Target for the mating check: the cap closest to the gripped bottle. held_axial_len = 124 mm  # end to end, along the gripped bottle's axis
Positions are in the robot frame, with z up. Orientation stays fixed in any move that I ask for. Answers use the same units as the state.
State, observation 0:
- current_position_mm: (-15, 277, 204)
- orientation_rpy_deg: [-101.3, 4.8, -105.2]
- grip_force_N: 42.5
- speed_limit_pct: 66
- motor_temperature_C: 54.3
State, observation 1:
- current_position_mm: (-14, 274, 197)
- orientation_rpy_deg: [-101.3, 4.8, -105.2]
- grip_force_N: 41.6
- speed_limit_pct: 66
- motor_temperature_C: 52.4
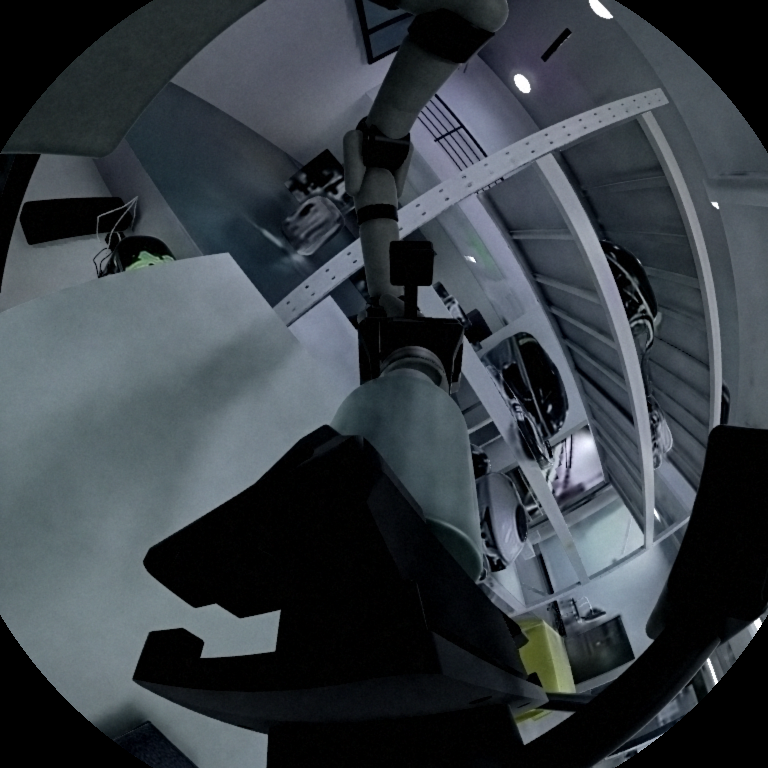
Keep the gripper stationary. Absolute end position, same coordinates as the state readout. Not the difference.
(-14, 274, 197)
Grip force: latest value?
41.6 N
